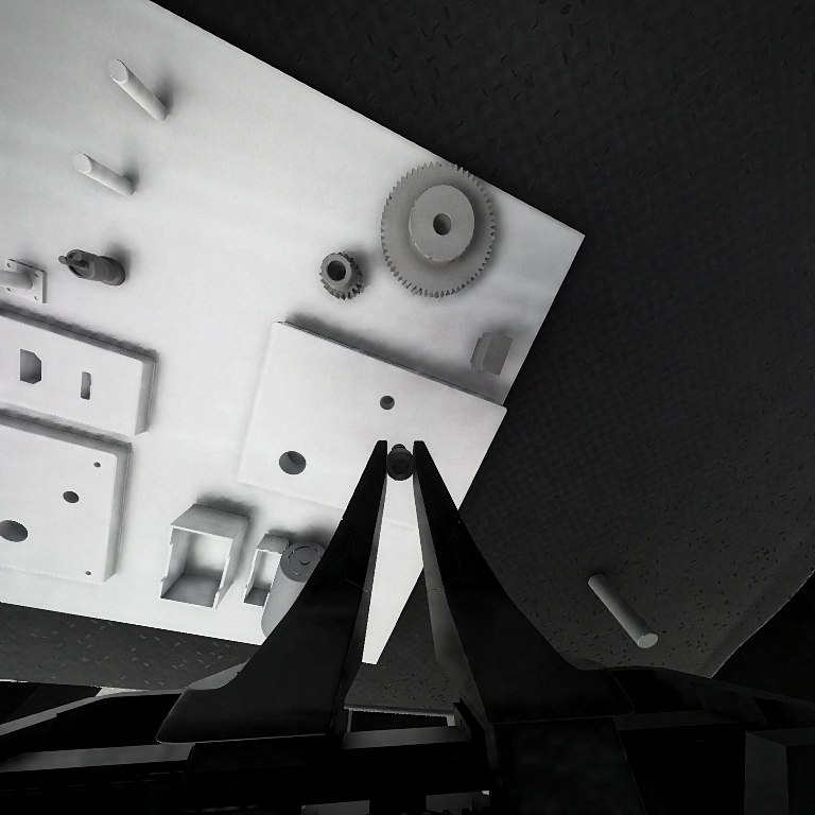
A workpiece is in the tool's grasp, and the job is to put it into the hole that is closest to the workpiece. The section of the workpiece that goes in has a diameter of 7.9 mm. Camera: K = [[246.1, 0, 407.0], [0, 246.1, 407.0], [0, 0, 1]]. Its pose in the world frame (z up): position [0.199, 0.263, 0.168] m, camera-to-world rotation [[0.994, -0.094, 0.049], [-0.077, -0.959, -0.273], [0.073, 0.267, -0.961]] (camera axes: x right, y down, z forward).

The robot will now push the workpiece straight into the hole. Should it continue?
No. Swing the workpiece's rear end 13 degrees farther from the camera, pivoting on its leading end. Shift the workpiece 5.3 mm left and 18.9 mm closer to the camera. Then guide it straight in.
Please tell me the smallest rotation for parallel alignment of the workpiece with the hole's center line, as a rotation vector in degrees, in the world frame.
[13, 0, 0]
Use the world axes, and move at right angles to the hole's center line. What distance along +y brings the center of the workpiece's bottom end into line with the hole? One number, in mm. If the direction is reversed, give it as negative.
19.2
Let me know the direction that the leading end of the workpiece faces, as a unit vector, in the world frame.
[0.00, -0.22, -0.98]
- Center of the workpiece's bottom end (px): [398, 450]
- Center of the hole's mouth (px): [387, 402]
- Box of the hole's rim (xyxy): [380, 395, 394, 409]
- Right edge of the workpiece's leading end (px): [406, 450]
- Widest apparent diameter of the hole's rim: 15 px
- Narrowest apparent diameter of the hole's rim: 14 px
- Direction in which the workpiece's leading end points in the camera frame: [-0.06, -0.05, 1.00]
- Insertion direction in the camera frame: [-0.07, -0.27, 0.96]
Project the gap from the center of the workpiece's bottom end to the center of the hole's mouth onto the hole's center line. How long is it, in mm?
Hard to tell when looking along the axis: about 26 to 42 mm. A look from the side would help.
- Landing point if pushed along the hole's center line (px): [397, 430]
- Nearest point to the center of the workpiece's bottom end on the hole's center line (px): [386, 417]
